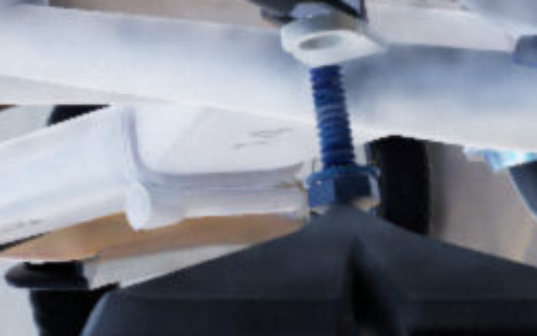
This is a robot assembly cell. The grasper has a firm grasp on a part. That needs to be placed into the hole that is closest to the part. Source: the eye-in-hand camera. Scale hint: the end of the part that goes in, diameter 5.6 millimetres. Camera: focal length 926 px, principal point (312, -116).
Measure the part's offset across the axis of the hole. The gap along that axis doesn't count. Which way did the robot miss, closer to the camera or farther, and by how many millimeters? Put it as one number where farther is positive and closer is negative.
+7.4 mm

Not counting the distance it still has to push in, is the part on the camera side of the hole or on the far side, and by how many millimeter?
On the far side, 7.4 mm.
